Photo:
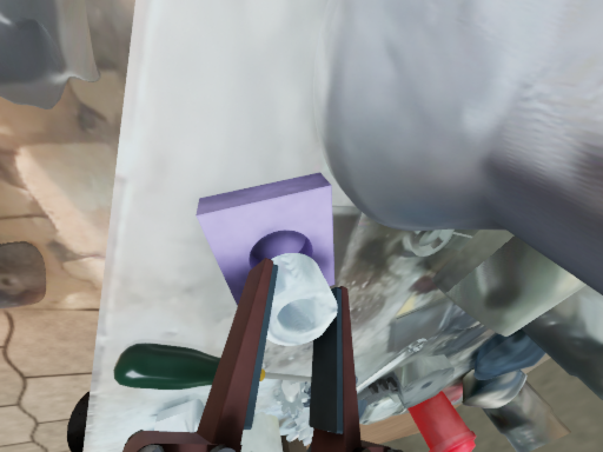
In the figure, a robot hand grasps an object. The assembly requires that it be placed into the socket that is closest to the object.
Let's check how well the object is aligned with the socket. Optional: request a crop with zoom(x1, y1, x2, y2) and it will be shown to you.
zoom(220, 210, 370, 360)
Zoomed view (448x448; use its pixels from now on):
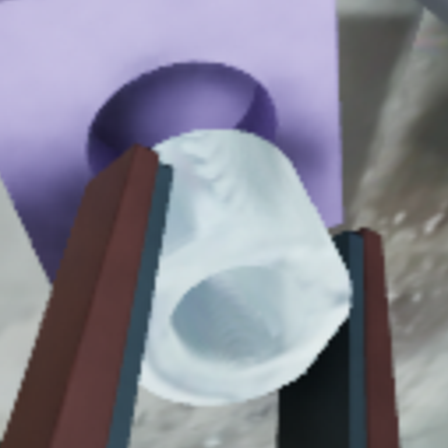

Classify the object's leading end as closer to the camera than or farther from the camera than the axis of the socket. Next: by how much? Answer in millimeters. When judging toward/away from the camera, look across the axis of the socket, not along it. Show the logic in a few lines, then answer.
Leading end at x=206, y=213, socket at x=184, y=140
Gap along the axis ≈ 17.7 mm
Pushed straight in, it lands at x=188, y=152
Its miss has a component of 12.7 px farther from the camera
Scale that way ≈ 3.42 px/mm
Offset = 12.7 / 3.42 = 3.7 mm
Answer: farther, 3.7 mm

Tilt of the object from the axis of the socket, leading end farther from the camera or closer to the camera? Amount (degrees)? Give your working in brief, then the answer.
If it were straight, the object would be seen about 49° from end-on
It's seen about 39° from end-on
Its back end leans 49 - 39 = 10° closer to the camera, so its leading end points farther from the camera
Answer: farther, 10°

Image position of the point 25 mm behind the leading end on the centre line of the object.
x=234, y=309

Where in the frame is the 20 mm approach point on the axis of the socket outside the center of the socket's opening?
x=205, y=209

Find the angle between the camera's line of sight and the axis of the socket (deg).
43°

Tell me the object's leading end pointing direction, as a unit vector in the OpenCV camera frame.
[-0.23, -0.41, 0.88]
